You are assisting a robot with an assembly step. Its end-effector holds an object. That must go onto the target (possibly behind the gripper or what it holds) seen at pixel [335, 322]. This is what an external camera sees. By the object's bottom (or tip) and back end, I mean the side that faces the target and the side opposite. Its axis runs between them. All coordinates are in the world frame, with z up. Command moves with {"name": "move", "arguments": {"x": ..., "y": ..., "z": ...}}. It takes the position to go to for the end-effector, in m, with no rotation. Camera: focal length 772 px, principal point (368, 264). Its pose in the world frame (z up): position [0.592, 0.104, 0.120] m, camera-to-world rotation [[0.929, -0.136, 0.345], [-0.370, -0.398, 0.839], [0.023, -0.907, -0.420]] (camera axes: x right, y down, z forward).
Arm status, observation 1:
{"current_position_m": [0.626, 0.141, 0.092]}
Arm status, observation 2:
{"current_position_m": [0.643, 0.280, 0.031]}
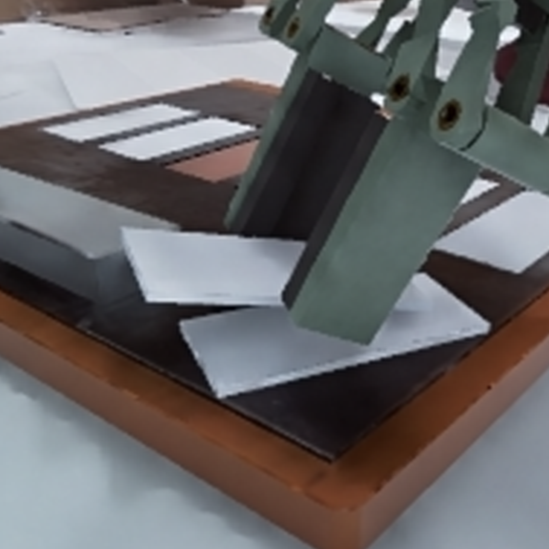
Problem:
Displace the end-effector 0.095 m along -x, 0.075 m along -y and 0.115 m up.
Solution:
{"name": "move", "arguments": {"x": 0.548, "y": 0.205, "z": 0.146}}
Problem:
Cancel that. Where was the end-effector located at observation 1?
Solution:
[0.626, 0.141, 0.092]
